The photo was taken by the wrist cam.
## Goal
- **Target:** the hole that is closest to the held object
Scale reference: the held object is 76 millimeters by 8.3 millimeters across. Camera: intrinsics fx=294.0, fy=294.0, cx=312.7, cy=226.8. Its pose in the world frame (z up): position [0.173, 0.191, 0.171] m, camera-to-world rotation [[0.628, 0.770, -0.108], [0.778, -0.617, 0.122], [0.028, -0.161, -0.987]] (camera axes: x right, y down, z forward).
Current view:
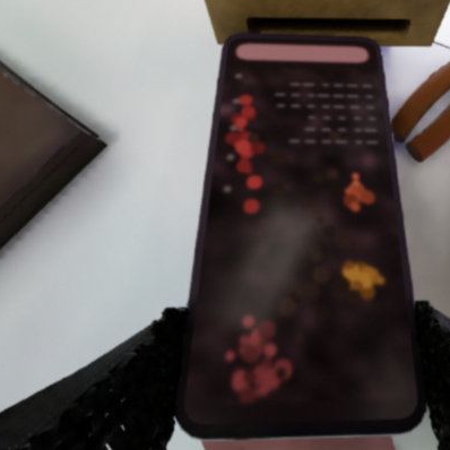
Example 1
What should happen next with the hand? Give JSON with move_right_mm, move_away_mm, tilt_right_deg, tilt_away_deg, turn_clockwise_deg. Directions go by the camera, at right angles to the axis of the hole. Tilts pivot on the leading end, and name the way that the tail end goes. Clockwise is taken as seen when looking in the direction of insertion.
{"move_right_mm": 12.7, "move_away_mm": -3.6, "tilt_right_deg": 0, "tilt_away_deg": 0, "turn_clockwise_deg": -1}
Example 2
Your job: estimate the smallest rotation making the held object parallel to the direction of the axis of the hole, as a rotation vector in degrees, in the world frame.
[0, 0, 0]
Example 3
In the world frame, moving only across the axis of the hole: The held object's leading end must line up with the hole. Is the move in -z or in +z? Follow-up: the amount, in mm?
4.3 mm +z
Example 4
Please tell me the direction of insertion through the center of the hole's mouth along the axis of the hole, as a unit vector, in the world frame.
[-0.77, 0.61, -0.20]
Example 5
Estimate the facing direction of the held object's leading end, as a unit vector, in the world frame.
[-0.77, 0.61, -0.20]
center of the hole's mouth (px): (328, 28)
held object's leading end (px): (302, 40)
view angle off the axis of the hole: 36°
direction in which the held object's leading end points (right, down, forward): [-0.01, -0.94, 0.35]
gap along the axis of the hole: 2.4 mm
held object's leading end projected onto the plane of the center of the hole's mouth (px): (302, 37)
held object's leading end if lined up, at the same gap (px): (328, 32)
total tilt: 0°
